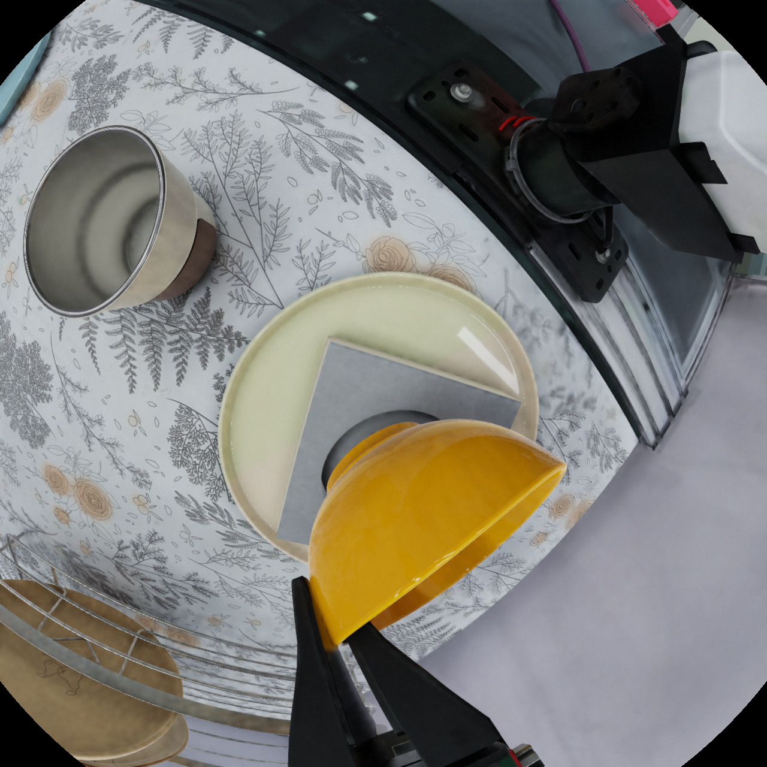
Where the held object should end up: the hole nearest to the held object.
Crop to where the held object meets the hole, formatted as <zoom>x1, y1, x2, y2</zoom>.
<zoom>120, 220, 570, 670</zoom>
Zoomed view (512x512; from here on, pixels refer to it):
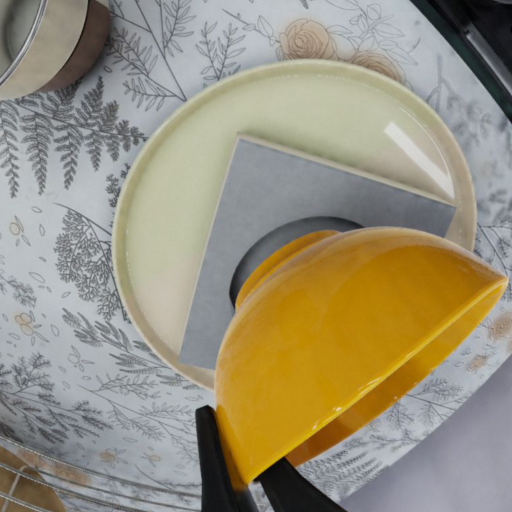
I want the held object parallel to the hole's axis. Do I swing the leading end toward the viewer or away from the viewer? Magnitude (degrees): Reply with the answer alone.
32° away
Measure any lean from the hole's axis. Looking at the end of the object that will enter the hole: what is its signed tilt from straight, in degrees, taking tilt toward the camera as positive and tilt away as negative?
32°
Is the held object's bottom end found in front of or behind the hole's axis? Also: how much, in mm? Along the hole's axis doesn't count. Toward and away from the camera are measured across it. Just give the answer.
29.2 mm in front
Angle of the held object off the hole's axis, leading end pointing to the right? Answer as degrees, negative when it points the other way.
-14
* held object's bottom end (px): (295, 280)
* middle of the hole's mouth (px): (315, 296)
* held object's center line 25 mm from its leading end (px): (332, 328)
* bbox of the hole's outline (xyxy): [228, 216, 394, 361]
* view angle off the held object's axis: 63°
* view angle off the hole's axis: 34°
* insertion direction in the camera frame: [-0.19, -0.25, 0.95]
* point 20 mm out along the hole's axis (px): (325, 319)
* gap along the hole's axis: 26.9 mm
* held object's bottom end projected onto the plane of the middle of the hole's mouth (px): (284, 252)
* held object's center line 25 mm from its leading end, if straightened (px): (308, 315)
